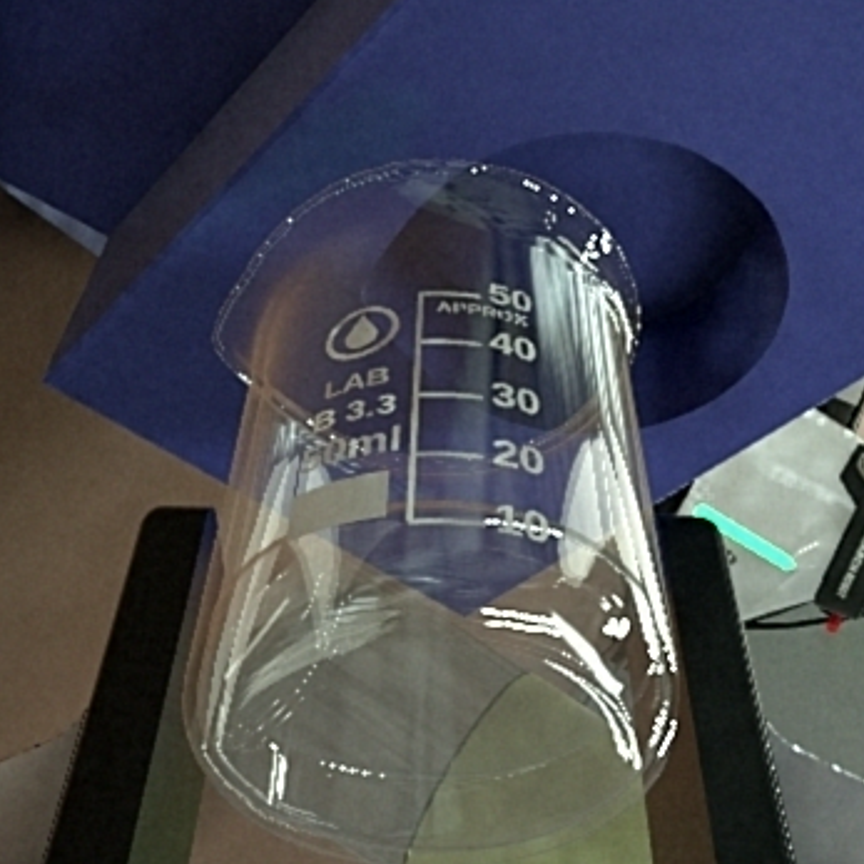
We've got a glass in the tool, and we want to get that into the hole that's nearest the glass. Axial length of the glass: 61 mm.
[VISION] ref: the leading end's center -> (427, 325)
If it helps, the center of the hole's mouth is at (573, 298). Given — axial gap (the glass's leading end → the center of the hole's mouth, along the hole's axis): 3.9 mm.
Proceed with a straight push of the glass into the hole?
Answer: No. Tilt the glass's rear end 3° left and 4° away from the camera, pivoting on its leading end. Move the glass 18.0 mm right and 2.5 mm towards the camera. Then slide it straight in.
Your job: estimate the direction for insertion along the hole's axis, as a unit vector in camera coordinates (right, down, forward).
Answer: [0.04, -0.68, 0.73]
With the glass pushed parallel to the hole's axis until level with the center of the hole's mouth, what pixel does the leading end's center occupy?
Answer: (430, 304)
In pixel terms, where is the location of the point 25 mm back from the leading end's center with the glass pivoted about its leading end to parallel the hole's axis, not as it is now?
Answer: (408, 476)
